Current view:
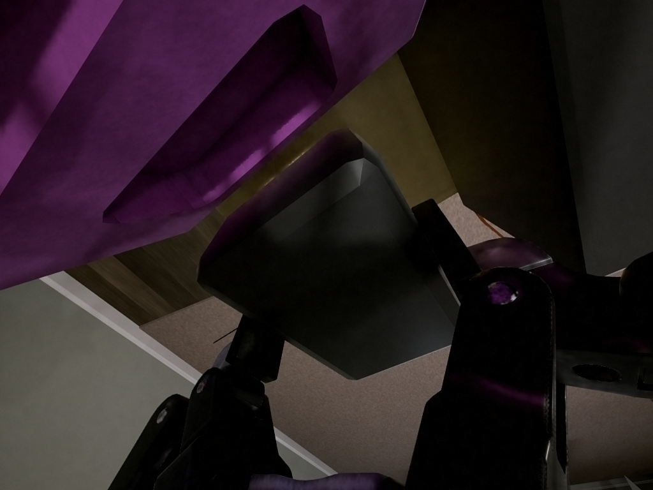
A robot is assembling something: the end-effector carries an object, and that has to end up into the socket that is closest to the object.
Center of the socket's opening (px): (234, 148)
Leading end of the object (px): (268, 191)
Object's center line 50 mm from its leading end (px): (346, 274)
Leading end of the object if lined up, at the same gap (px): (264, 189)
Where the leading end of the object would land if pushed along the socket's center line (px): (241, 154)
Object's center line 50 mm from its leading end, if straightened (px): (348, 301)
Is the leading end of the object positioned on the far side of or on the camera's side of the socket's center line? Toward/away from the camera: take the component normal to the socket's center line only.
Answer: Far side
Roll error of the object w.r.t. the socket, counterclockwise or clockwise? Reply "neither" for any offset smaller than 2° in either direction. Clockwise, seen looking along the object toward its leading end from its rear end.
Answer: neither
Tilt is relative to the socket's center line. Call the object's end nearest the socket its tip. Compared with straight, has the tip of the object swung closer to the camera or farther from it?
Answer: closer
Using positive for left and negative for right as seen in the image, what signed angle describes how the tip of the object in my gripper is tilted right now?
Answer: 8°
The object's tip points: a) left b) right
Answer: a
